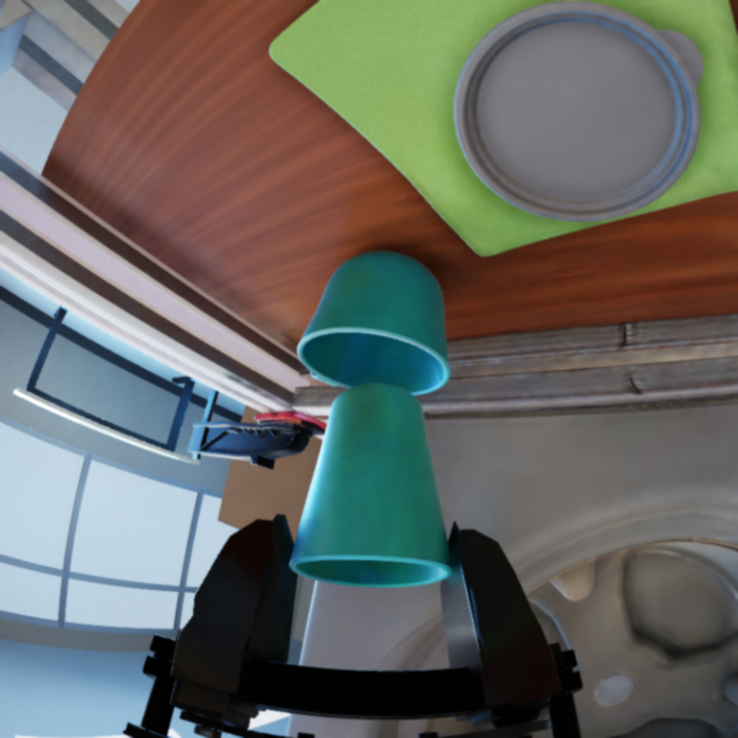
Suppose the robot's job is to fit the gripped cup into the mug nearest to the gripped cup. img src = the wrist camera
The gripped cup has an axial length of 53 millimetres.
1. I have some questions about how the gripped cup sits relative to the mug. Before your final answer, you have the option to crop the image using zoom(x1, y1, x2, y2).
zoom(230, 230, 620, 620)
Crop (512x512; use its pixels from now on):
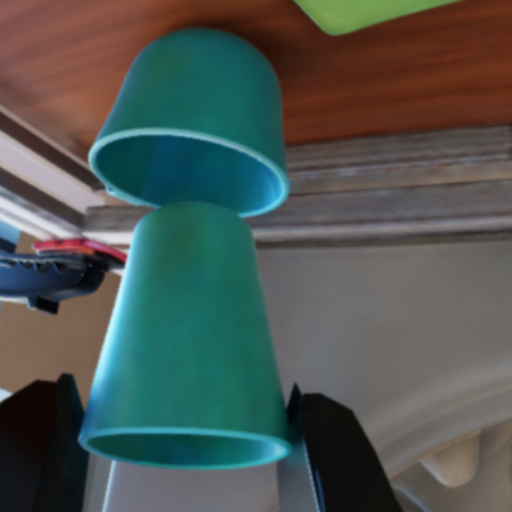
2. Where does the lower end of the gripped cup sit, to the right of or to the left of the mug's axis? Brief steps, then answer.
Leading end at x=193, y=238, mug at x=187, y=183
Gap along the axis ≈ 19.4 mm
Pushed straight in, it lands at x=205, y=168
Its miss has a component of 15.1 px to the right
Scale that way ≈ 3.64 px/mm
Offset = 15.1 / 3.64 = 4.1 mm
Answer: Right
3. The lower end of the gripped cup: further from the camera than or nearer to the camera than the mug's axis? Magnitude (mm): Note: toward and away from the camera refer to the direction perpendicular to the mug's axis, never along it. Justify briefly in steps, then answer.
Leading end at x=193, y=238, mug at x=187, y=183
Gap along the axis ≈ 19.4 mm
Pushed straight in, it lands at x=205, y=168
Its miss has a component of 17.2 px nearer to the camera
Scale that way ≈ 1.46 px/mm
Offset = 17.2 / 1.46 = 11.8 mm
Answer: Nearer, 11.8 mm
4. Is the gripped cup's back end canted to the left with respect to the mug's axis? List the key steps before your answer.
Leading end at x=193, y=238
50 mm back along its center line: x=185, y=439
If it were straight, that would be at x=158, y=439
The difference has a component of 23.6 px to the right
At about 4.66 px/mm, that's 23.6 / 4.66 = 5.1 mm
Its back end leans asin(5.1 / 50) = 6° that way, so its leading end points to the left
Answer: No
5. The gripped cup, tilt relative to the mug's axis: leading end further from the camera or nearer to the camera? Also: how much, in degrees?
Further, 20°
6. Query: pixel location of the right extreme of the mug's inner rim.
x=280, y=199
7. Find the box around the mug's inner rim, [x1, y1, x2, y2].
[94, 135, 282, 217]
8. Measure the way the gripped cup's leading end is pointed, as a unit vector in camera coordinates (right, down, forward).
[0.04, -0.74, 0.67]
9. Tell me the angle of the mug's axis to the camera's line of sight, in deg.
67°
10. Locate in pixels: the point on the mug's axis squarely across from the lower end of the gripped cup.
x=175, y=247
